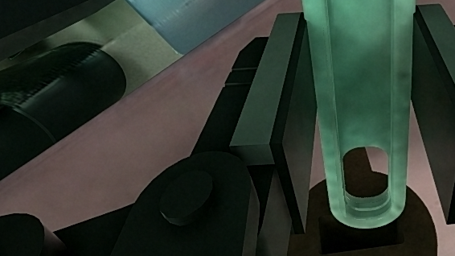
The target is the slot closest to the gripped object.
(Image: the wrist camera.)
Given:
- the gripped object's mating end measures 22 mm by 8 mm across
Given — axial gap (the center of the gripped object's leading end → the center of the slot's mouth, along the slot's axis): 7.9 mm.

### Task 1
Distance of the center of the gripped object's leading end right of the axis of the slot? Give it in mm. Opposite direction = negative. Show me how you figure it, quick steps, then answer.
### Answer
Leading end at (367, 217), slot at (359, 229)
Gap along the axis ≈ 7.9 mm
Pushed straight in, it lands at (368, 235)
Its miss has a component of 8.5 px right
Scale that way ≈ 3.2 px/mm
Offset = 8.5 / 3.2 = 2.7 mm
Answer: 2.7

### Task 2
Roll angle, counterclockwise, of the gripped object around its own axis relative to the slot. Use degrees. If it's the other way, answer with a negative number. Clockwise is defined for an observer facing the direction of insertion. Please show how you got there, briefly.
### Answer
Across its leading end, its midline runs from (349, 218) to (386, 216)
Matched to the slot, that would run from (349, 220) to (386, 215)
So it's rolled about 4° clockwise
Answer: -4

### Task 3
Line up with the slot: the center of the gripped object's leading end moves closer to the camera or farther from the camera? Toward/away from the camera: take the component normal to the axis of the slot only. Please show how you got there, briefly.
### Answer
Leading end at (367, 217), slot at (359, 229)
Gap along the axis ≈ 7.9 mm
Pushed straight in, it lands at (368, 235)
Its miss has a component of 7.0 px closer to the camera
Scale that way ≈ 3.14 px/mm
Offset = 7.0 / 3.14 = 2.2 mm
Answer: farther

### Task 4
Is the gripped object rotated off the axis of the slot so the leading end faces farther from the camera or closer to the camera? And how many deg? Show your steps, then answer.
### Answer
If it were straight, the gripped object would be seen about 37° from end-on
It's seen about 36° from end-on
Its tail end leans 37 - 36 = 1° closer to the camera, so its leading end points farther from the camera
Answer: 1 degree farther
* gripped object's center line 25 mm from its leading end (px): (365, 153)
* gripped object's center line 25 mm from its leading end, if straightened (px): (365, 152)
